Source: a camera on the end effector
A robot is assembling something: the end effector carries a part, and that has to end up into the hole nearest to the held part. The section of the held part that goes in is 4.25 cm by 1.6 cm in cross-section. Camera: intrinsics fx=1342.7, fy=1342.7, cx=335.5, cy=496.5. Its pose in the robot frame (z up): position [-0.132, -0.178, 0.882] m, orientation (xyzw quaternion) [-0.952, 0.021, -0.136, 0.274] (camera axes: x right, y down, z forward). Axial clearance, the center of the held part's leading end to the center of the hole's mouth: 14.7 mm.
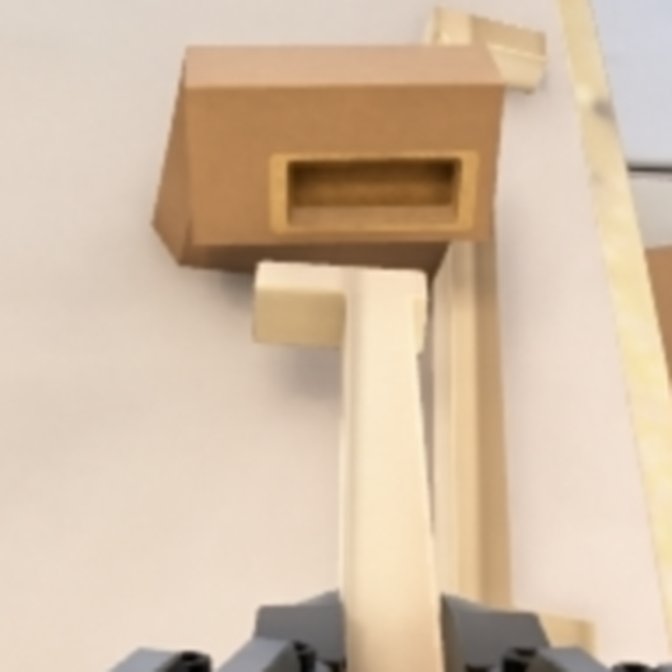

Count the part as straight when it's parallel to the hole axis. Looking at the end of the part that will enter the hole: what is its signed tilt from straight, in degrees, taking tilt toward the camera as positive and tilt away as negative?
-5°
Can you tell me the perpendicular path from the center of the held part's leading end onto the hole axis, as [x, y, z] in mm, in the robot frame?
[5.5, 7.4, 21.2]
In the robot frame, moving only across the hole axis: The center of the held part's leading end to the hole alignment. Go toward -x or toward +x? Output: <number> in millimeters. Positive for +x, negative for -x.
6
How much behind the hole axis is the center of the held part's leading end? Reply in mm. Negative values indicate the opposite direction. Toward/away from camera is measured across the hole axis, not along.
19
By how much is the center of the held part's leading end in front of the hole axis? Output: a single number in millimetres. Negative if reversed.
-19
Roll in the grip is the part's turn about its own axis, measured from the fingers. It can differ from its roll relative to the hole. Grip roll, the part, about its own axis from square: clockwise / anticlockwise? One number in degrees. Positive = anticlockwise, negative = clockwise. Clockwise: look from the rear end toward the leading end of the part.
-2
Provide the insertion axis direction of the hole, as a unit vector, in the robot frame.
[0.13, 0.93, -0.36]
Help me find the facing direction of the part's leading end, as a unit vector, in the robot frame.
[0.22, 0.89, -0.40]
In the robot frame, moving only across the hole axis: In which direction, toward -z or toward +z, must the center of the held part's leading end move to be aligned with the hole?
+z
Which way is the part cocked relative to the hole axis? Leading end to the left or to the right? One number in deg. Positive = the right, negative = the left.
4
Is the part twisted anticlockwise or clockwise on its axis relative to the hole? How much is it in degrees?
clockwise, 3°
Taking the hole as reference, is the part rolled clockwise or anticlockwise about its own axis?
clockwise
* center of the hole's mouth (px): (373, 192)
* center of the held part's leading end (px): (339, 293)
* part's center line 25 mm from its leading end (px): (338, 336)
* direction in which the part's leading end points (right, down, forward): [0.01, -0.54, 0.84]
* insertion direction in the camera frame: [-0.07, -0.59, 0.80]
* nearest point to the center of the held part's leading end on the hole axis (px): (379, 217)
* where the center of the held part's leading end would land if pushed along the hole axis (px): (335, 267)
